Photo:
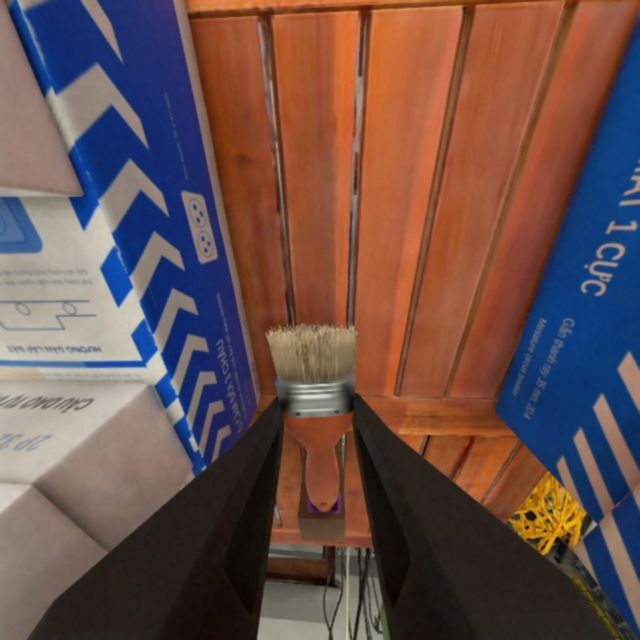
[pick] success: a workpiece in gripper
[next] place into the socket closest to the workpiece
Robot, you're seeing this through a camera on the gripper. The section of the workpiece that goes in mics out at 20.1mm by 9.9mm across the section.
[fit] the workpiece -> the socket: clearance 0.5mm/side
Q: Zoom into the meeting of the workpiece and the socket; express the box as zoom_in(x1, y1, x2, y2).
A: zoom_in(270, 430, 370, 530)
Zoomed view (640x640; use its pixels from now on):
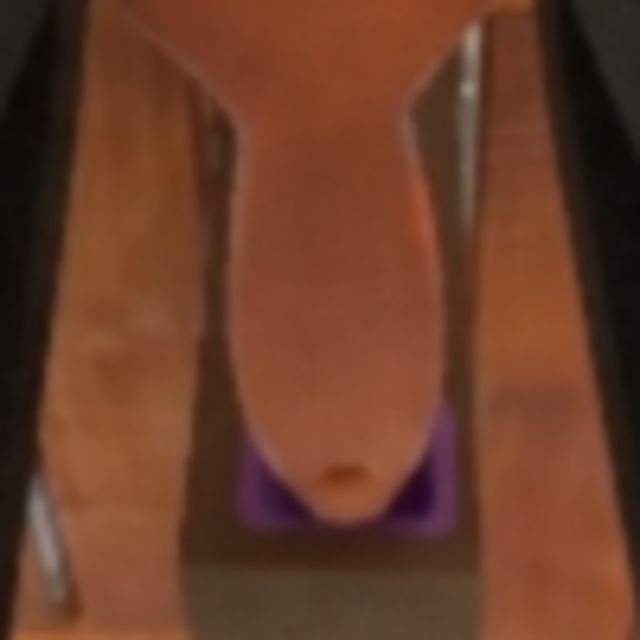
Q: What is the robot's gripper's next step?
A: Tilt the workpiece's back end 4 degrees farther from the camera, pivoting on its leading end. Roll it 4 degrees clockwise, as seen from its back end. Shift the workpiece 3 mm farther from the camera. Then guide it straight in.
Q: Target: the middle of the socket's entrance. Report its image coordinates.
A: (347, 460)
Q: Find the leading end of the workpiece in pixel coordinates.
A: (348, 485)
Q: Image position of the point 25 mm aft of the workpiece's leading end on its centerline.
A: (342, 390)
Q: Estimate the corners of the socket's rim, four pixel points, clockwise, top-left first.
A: (265, 404), (432, 409), (435, 520), (258, 514)
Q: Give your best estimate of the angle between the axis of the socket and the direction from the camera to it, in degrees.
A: 23
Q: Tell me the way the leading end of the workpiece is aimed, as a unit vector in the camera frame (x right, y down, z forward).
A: [0.04, 0.87, 0.49]
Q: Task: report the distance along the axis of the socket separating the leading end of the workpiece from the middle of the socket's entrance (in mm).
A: 2
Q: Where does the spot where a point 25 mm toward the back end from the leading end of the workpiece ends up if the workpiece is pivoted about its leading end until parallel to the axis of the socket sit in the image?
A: (341, 372)
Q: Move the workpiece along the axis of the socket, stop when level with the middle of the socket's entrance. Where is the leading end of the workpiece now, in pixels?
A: (349, 492)
